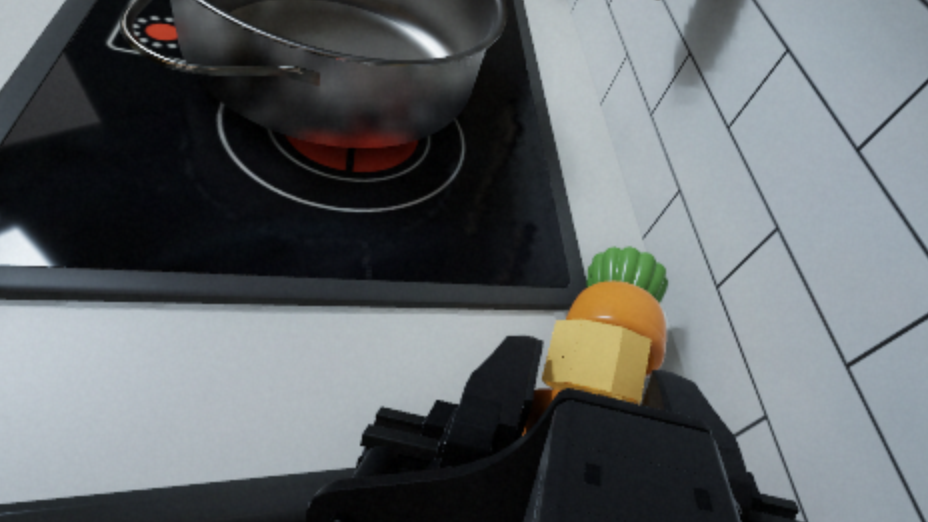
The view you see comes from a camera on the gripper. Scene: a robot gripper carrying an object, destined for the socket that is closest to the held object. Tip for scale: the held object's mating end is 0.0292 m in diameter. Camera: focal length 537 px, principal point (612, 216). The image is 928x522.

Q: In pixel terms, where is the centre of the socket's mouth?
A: (610, 355)
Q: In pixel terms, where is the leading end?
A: (603, 334)
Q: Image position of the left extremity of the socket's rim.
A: (566, 344)
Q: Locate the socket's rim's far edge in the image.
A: (604, 377)
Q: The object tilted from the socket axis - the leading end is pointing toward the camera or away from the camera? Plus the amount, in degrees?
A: toward, 22°
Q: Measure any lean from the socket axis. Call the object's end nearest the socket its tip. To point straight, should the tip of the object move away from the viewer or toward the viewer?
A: away
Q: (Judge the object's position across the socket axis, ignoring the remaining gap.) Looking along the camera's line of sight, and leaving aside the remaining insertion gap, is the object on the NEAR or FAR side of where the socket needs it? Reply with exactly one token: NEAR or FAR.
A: NEAR
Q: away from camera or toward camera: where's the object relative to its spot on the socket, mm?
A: toward camera, 20.9 mm
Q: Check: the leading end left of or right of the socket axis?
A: left
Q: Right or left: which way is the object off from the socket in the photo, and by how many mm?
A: Left, 3.6 mm
